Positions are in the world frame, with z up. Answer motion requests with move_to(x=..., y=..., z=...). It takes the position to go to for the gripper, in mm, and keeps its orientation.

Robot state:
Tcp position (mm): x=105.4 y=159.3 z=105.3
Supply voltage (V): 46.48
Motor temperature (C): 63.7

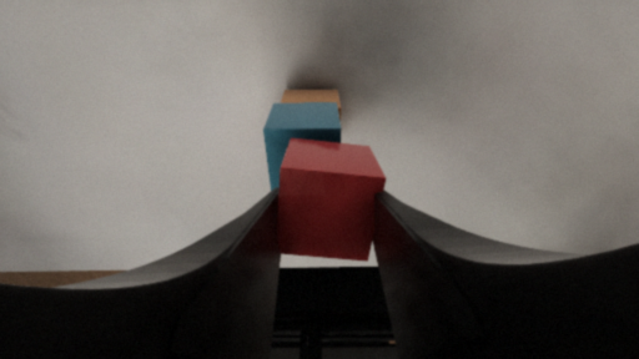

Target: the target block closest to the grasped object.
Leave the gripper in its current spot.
move_to(x=105.4, y=159.3, z=105.3)

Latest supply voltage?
46.48 V
